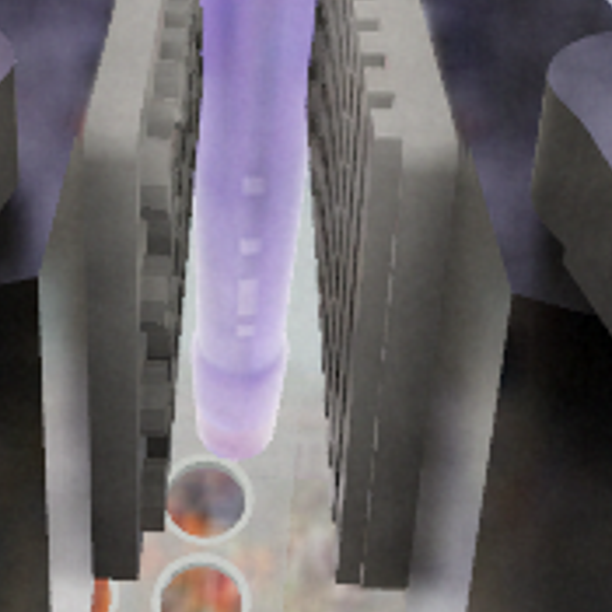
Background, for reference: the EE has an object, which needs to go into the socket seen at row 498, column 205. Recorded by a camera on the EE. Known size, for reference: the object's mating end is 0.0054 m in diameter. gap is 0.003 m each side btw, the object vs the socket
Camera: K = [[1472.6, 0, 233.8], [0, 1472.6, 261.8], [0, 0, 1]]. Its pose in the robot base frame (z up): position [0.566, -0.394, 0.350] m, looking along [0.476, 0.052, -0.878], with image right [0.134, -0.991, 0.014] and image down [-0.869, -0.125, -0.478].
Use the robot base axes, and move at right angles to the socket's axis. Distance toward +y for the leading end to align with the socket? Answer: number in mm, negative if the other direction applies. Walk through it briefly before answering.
Move to the right ≈ -3.9 mm, along [0.12, -0.99, 0.00]
Move further from the camera ≈ -4.5 mm, along [0.99, 0.12, 0.00]
y: -3.9 × -0.99 + -4.5 × 0.12 = 3.3 mm
So: 3.3

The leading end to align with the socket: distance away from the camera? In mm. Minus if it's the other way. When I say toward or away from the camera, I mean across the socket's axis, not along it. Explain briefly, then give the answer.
Leading end at (233, 458), socket at (205, 498)
Gap along the axis ≈ 4.4 mm
Pushed straight in, it lands at (233, 468)
Its miss has a component of 29.7 px further from the camera
Scale that way ≈ 6.58 px/mm
Offset = 29.7 / 6.58 = 4.5 mm
So: -4.5

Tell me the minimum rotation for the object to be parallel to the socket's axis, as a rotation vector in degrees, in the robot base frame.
[-1, 4, 0]

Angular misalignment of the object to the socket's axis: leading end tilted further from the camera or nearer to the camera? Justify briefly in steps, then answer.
If it were straight, the object would be seen about 21° from end-on
It's seen about 17° from end-on
Its top leans 21 - 17 = 4° nearer to the camera, so its leading end points further from the camera
So: Further

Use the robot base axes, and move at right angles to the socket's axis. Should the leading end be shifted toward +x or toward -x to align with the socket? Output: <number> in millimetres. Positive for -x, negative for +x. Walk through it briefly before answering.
Move to the right ≈ -3.9 mm, along [0.12, -0.99, 0.00]
Move further from the camera ≈ -4.5 mm, along [0.99, 0.12, 0.00]
x: -3.9 × 0.12 + -4.5 × 0.99 = -4.9 mm
So: 4.9

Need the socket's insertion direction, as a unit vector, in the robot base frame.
[0.00, 0.00, -1.00]
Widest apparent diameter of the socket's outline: 80 px
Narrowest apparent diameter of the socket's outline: 76 px
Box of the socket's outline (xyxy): [165, 460, 246, 537]
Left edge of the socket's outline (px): (165, 497)
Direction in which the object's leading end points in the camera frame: [-0.02, 0.41, 0.91]
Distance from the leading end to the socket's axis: 6.0 mm
